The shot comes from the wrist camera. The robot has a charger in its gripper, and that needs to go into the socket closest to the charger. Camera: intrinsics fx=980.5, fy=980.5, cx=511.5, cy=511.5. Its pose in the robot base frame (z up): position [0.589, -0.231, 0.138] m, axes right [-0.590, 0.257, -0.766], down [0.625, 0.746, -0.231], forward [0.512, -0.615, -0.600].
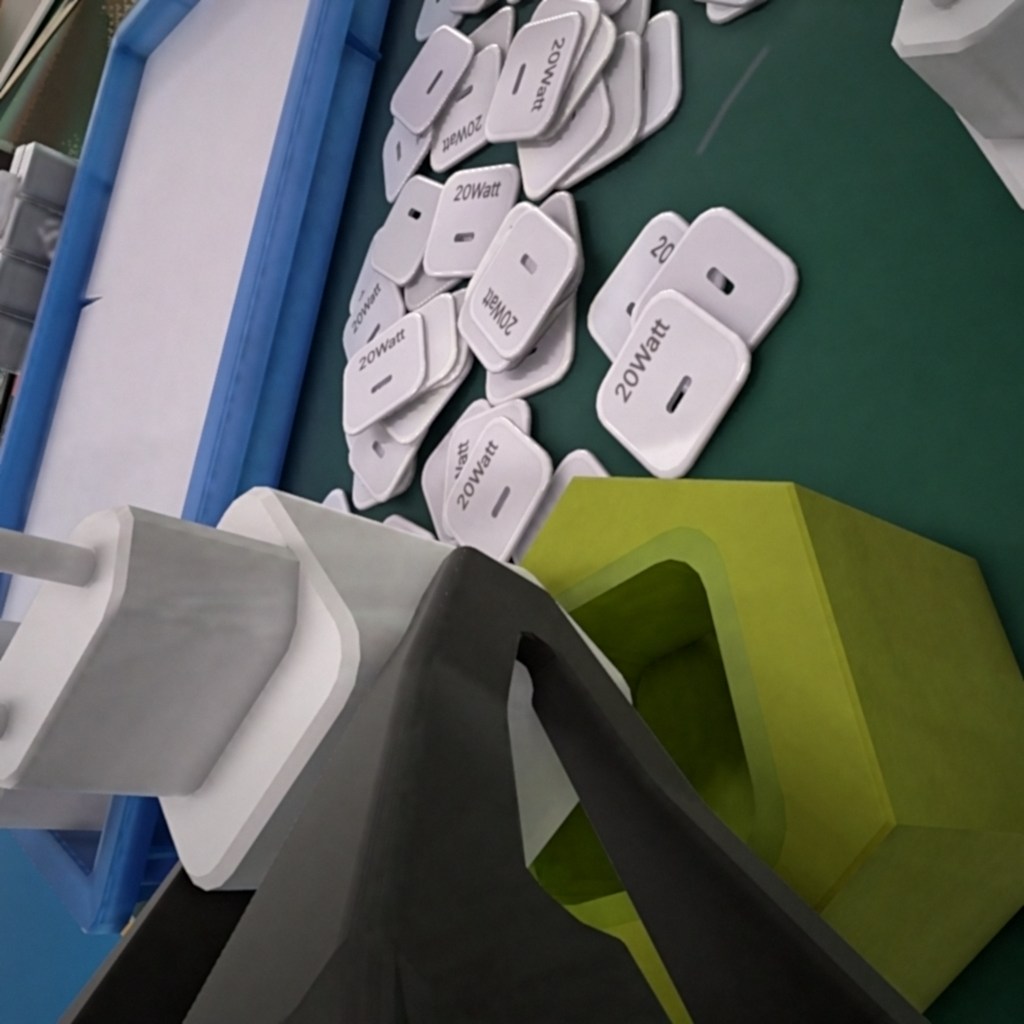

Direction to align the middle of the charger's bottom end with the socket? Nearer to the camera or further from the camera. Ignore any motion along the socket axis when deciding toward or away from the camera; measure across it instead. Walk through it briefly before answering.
Leading end at (509, 718), socket at (615, 732)
Gap along the axis ≈ 7.8 mm
Pushed straight in, it lands at (552, 724)
Its miss has a component of 63.4 px further from the camera
Scale that way ≈ 5.14 px/mm
Offset = 63.4 / 5.14 = 12.3 mm
Answer: nearer
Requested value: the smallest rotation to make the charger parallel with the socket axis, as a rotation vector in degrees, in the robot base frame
[4, 7, 0]
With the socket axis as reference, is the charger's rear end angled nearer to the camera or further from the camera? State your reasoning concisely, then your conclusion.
Leading end at (509, 718)
50 mm back along its center line: (169, 666)
If it were straight, that would be at (140, 667)
The difference has a component of 23.4 px nearer to the camera
At about 3.45 px/mm, that's 23.4 / 3.45 = 6.8 mm
Its rear end leans asin(6.8 / 50) = 8° that way, so its leading end points further from the camera
Answer: nearer
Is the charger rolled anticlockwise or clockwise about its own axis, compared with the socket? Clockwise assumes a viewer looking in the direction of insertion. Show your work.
Across its leading end, its midline runs from (444, 807) to (578, 623)
Matched to the socket, that would run from (426, 752) to (604, 679)
So it's rolled about 31° anticlockwise
Answer: anticlockwise
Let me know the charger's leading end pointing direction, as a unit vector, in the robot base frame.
[0.12, -0.07, -0.99]
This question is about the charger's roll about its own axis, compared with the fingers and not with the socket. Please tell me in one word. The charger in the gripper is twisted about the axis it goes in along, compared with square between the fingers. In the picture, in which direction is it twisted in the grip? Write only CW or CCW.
CCW
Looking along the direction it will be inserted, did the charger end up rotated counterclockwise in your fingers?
Yes
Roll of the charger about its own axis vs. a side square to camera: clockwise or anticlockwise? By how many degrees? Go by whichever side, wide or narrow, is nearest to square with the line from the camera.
36 degrees clockwise
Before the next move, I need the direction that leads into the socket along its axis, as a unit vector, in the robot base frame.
[0.00, 0.00, -1.00]
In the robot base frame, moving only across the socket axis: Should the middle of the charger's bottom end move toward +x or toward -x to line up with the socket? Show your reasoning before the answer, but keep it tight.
Move toward the bottom of the picture ≈ -0.1 mm, along [0.58, 0.81, 0.00]
Move further from the camera ≈ -12.3 mm, along [0.81, -0.58, 0.00]
x: -0.1 × 0.58 + -12.3 × 0.81 = -10.0 mm
Answer: -x
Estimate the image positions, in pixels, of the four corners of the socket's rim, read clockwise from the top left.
(506, 647), (694, 541), (768, 851), (539, 915)
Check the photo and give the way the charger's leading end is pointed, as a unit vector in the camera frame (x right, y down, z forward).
[0.67, 0.25, 0.70]
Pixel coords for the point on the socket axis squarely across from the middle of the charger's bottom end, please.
(571, 726)
